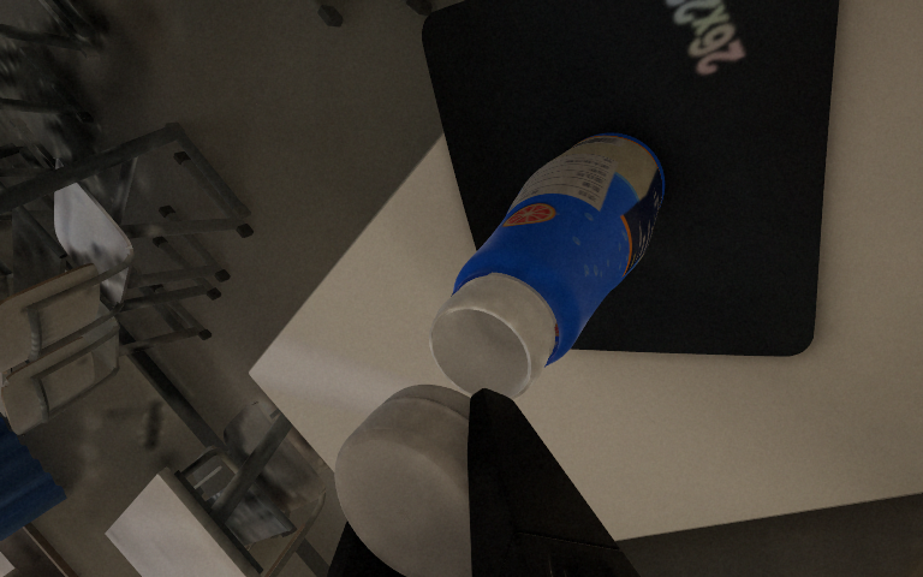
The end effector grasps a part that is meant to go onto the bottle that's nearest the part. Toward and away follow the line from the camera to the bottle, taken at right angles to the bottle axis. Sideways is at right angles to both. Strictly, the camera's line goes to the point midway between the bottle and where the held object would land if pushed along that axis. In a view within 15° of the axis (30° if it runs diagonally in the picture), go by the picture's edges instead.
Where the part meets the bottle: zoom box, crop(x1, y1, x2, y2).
crop(300, 220, 650, 570)
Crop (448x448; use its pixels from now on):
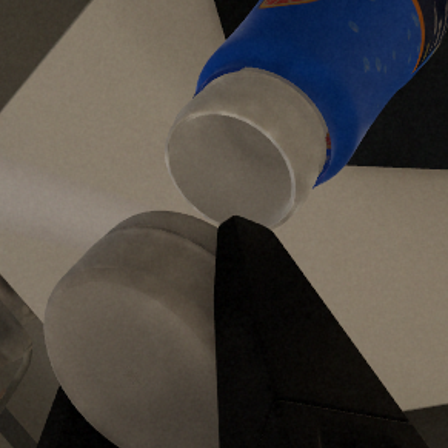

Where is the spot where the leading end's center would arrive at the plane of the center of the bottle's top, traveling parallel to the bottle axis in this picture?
(233, 228)

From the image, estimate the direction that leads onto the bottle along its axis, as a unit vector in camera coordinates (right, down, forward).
[0.45, -0.42, 0.79]

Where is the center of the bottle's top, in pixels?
(228, 172)

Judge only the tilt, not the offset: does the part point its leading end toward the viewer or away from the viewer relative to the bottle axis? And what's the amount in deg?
away, 9°

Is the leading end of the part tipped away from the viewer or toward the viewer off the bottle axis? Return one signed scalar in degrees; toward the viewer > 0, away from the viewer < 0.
-9

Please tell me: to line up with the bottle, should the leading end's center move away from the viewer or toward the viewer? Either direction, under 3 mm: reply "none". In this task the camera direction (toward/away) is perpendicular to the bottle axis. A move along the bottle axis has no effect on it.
toward

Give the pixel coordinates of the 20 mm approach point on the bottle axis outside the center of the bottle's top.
(184, 229)

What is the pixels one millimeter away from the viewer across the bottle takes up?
3.4

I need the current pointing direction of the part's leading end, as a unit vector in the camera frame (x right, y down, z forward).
[0.42, -0.28, 0.86]

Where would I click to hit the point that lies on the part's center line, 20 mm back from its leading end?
(132, 374)

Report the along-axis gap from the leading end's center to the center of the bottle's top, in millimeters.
22.9 mm

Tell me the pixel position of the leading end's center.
(186, 300)
